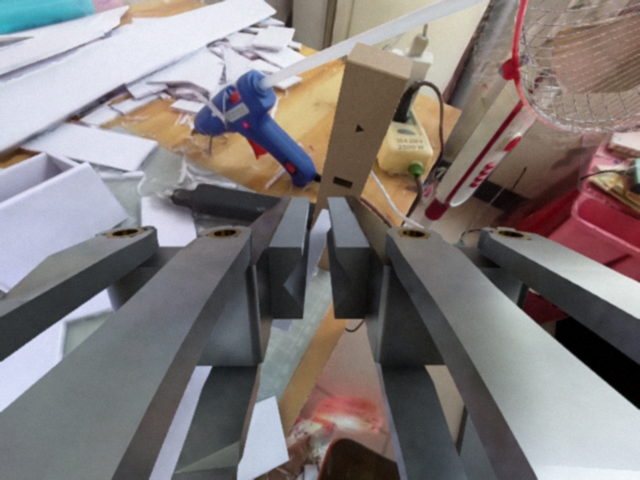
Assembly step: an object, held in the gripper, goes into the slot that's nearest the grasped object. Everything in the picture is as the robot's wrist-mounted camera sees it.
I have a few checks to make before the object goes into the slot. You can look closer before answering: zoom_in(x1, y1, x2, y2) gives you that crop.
zoom_in(290, 160, 400, 270)
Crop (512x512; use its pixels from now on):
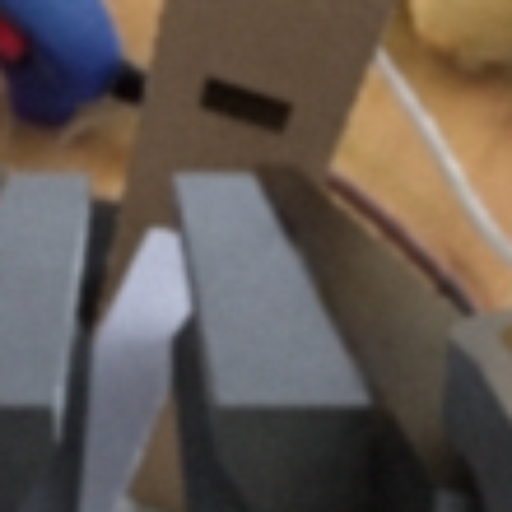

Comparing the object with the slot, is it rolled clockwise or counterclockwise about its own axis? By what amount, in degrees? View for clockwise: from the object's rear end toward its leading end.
counterclockwise, 9.3°

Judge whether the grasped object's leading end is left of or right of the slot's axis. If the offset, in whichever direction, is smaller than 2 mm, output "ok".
ok

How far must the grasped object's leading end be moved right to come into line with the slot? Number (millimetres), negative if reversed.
+0.6

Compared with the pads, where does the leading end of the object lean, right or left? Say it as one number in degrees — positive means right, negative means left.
+18.0

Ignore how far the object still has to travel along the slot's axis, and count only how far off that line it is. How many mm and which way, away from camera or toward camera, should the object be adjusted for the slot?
4.3 mm toward the camera.

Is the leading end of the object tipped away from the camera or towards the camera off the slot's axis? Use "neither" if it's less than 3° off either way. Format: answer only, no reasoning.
away
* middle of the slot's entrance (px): [244, 105]
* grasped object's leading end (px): [186, 244]
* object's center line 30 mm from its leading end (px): [97, 440]
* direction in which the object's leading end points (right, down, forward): [0.30, -0.68, 0.66]
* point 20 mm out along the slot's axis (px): [198, 227]
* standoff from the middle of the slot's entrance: 19.1 mm
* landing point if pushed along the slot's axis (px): [230, 129]
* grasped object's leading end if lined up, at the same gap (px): [200, 221]
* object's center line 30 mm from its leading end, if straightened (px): [101, 466]
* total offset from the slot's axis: 4.3 mm
